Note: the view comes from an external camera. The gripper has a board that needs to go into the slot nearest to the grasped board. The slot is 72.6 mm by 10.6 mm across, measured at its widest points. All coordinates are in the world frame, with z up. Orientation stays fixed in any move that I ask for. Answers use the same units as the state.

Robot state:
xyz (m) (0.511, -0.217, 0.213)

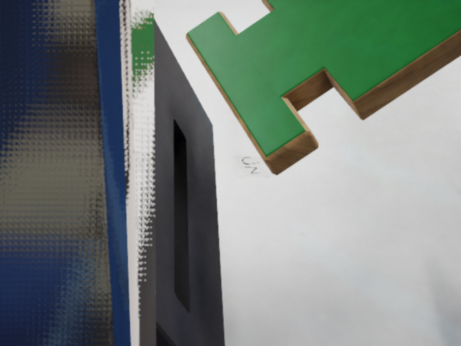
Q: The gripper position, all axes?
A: (0.511, -0.217, 0.213)
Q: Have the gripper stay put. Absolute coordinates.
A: (0.511, -0.217, 0.213)
